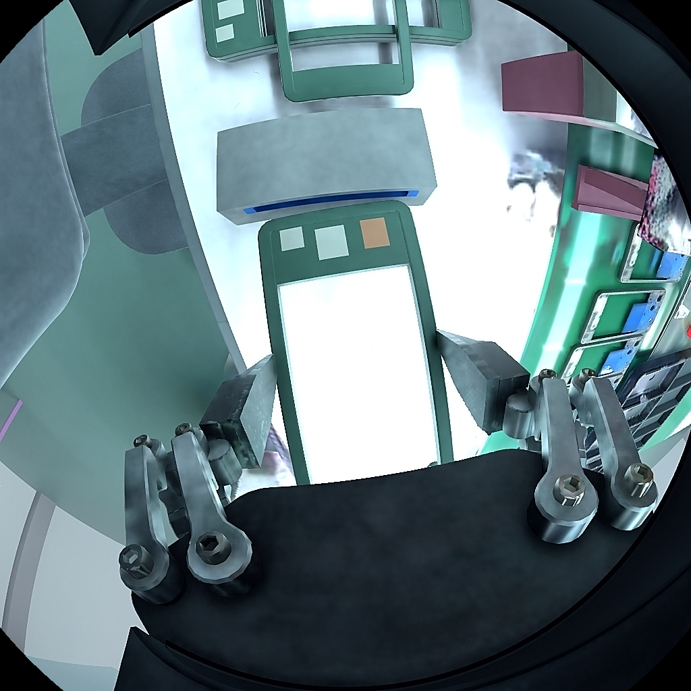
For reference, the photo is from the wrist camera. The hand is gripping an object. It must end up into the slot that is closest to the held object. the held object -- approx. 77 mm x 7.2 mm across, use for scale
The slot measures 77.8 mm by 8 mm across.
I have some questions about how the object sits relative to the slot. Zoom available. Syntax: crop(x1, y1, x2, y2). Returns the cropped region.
crop(100, 130, 480, 510)
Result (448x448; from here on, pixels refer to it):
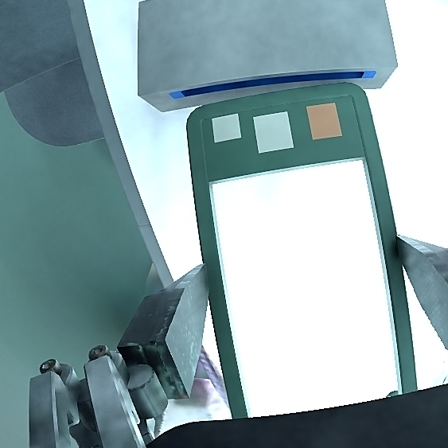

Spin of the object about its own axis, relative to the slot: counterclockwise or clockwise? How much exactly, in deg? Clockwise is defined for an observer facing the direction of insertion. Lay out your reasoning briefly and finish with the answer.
Across its leading end, its midline runs from [195, 109] to [353, 84]
Matched to the slot, that would run from [195, 109] to [353, 83]
So it's rolled about 0°
Answer: 0 degrees

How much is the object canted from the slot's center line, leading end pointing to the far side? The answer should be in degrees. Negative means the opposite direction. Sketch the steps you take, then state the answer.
If it were straight, the object would be seen about 72° from end-on
It's seen about 63° from end-on
Its tail end leans 72 - 63 = 9° to the near side, so its leading end points to the far side
Answer: 9

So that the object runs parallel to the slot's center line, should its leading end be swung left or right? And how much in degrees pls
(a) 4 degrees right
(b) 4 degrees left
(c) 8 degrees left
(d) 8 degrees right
a

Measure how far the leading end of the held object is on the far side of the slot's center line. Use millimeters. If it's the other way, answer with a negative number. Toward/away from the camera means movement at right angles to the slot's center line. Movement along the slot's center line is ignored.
2.0

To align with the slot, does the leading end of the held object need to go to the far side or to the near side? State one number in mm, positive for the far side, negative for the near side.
-2.0
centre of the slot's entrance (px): [272, 81]
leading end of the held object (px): [274, 94]
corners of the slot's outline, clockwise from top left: [179, 91], [364, 71], [361, 77], [185, 96]
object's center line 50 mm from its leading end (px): [293, 207]
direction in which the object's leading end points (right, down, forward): [-0.16, -0.99, 0.04]
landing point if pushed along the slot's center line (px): [272, 82]
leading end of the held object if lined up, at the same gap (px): [273, 92]
